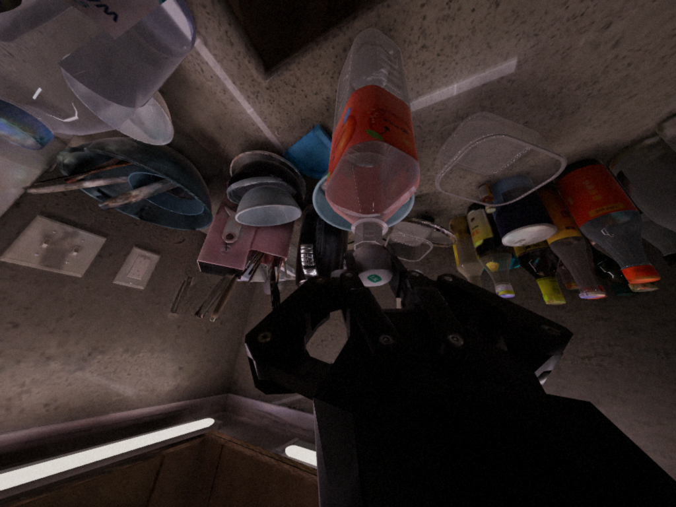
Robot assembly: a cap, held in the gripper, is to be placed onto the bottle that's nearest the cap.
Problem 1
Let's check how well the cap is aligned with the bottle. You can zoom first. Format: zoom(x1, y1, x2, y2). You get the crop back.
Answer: zoom(310, 210, 410, 310)
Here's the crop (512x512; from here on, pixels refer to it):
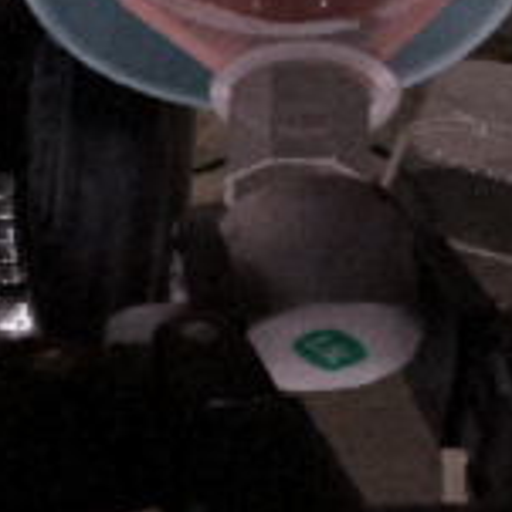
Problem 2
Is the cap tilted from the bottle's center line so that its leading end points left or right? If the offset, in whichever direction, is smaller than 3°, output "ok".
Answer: left
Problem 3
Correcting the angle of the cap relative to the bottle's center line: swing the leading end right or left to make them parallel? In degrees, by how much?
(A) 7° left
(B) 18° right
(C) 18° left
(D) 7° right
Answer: D
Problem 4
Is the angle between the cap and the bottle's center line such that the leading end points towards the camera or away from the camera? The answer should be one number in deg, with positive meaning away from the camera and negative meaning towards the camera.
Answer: 10
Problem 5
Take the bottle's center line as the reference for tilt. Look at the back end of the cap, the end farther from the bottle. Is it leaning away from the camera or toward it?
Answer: Toward it
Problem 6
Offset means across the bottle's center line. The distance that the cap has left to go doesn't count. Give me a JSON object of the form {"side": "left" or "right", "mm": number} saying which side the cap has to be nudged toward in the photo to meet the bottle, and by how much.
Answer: {"side": "left", "mm": 2}
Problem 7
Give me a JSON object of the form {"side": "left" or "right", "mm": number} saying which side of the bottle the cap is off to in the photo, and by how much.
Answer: {"side": "right", "mm": 2}
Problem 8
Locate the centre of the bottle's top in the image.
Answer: [296, 193]
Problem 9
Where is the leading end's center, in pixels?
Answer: [310, 232]
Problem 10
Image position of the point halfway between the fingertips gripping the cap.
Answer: [297, 271]
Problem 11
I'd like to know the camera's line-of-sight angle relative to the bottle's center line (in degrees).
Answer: 63°
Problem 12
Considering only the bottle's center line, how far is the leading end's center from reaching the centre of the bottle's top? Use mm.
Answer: 7 mm
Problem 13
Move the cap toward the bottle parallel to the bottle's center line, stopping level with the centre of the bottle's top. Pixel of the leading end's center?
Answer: [310, 192]
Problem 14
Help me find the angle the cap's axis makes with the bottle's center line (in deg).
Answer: 12°
